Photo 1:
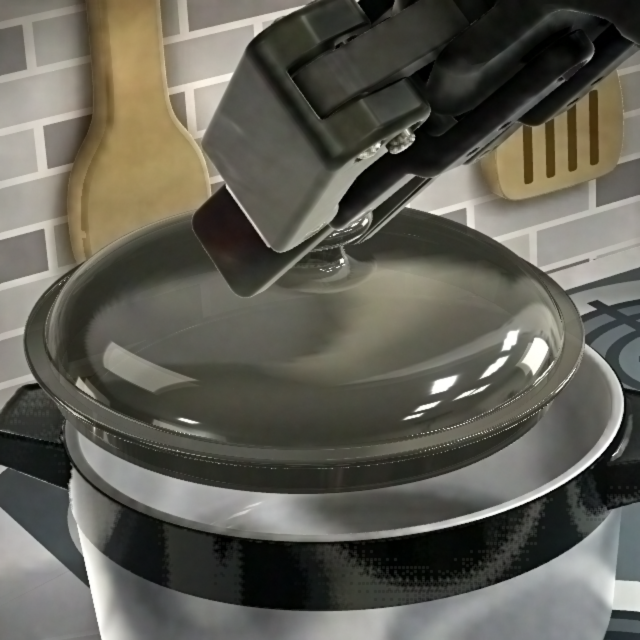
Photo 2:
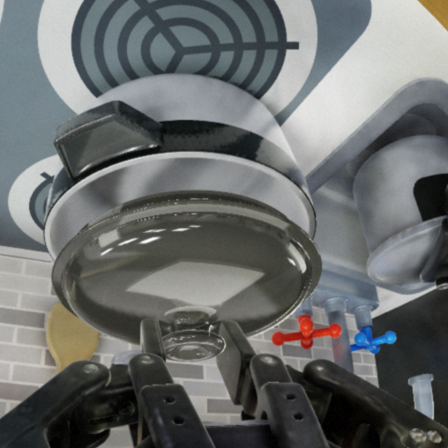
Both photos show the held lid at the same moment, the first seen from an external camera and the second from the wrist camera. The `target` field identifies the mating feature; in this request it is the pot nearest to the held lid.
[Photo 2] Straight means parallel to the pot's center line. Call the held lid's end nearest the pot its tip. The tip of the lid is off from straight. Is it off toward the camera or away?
away
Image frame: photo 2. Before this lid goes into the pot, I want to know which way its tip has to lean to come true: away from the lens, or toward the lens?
Toward the lens
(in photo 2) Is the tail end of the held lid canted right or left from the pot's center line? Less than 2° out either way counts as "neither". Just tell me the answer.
neither
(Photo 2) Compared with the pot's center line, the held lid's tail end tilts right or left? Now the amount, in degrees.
Right, 0.5°
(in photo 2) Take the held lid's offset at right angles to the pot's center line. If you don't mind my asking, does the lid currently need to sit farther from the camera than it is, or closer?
closer
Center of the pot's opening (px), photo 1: [343, 403]
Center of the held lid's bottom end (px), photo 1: [304, 367]
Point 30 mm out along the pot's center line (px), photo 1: [335, 278]
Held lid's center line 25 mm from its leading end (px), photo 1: [304, 264]
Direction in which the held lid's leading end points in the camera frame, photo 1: [0.00, 0.90, 0.45]
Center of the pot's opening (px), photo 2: [181, 248]
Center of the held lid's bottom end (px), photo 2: [186, 272]
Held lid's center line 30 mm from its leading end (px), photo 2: [190, 332]
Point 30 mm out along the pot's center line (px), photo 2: [184, 310]
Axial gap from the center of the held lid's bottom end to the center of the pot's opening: 8.1 mm
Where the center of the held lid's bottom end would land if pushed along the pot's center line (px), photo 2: [185, 257]
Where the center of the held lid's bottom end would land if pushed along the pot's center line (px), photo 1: [306, 400]
